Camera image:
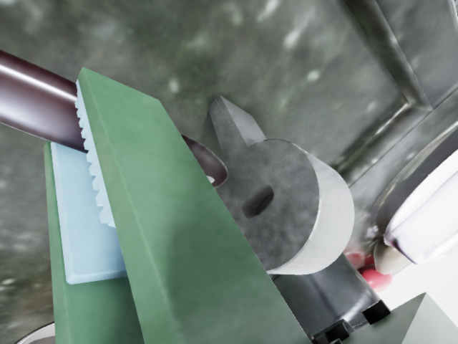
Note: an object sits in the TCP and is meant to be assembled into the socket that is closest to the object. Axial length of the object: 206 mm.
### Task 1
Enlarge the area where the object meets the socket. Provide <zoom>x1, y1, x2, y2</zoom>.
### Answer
<zoom>170, 120, 290, 240</zoom>
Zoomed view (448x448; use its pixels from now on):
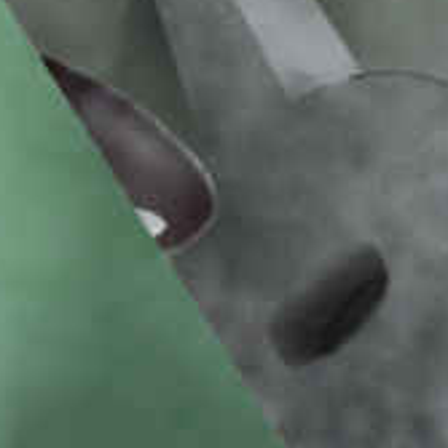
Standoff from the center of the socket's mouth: 20 mm
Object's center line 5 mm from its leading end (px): [164, 207]
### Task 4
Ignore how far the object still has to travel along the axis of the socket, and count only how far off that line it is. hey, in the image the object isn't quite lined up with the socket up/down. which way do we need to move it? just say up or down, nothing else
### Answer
down
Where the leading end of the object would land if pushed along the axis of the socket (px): [313, 262]
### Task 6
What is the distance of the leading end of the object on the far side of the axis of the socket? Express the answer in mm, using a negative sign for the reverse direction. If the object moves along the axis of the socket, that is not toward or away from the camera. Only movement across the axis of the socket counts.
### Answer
4
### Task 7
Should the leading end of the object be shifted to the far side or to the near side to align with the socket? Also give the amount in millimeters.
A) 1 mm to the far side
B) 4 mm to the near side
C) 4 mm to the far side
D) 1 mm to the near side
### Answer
B
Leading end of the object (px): [198, 221]
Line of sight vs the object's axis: 54°
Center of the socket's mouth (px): [326, 304]
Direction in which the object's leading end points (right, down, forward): [0.74, 0.32, 0.59]
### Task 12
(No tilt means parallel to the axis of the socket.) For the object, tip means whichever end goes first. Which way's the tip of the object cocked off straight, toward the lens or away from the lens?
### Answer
Toward
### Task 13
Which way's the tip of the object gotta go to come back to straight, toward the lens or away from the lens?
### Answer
Away
